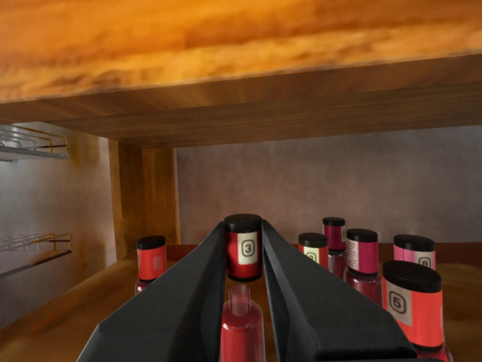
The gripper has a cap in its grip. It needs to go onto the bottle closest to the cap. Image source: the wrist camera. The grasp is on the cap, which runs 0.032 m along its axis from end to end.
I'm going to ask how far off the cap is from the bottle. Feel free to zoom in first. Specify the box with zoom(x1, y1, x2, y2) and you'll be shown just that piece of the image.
zoom(170, 190, 340, 360)
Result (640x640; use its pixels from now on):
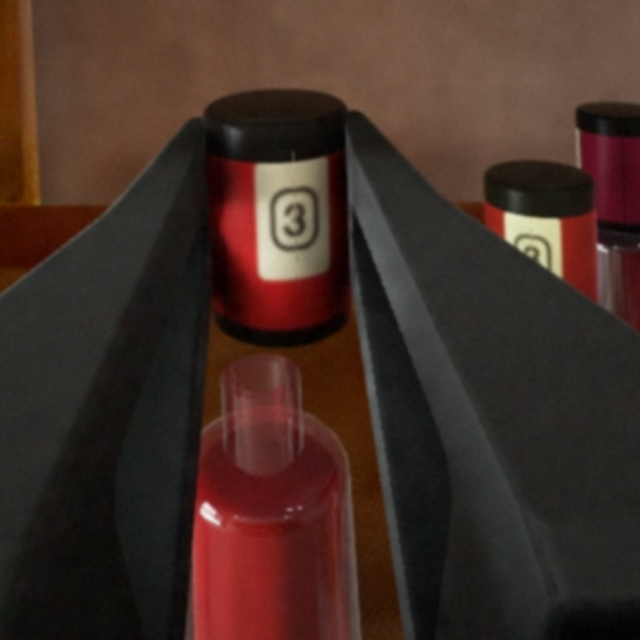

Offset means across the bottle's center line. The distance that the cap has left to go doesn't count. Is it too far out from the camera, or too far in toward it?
Too far in toward the camera, 6.8 mm.

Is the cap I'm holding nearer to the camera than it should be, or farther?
It's nearer than it should be.

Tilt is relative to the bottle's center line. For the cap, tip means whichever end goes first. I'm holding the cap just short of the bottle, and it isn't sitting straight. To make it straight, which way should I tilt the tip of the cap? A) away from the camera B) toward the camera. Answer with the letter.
B

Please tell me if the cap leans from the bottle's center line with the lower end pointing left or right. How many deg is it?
0°

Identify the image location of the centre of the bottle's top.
[260, 375]

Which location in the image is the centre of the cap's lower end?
[282, 306]

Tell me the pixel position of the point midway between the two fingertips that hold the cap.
[276, 145]

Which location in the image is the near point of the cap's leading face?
[285, 347]

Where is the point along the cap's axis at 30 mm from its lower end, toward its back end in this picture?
[275, 115]

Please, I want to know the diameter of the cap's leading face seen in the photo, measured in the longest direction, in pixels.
140 px

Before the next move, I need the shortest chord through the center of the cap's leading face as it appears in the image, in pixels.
75 px

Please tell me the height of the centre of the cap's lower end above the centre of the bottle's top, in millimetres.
14.4 mm

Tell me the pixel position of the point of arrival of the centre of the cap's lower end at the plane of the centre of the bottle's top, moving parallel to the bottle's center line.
[285, 399]

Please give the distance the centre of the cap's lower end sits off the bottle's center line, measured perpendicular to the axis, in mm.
7.9 mm
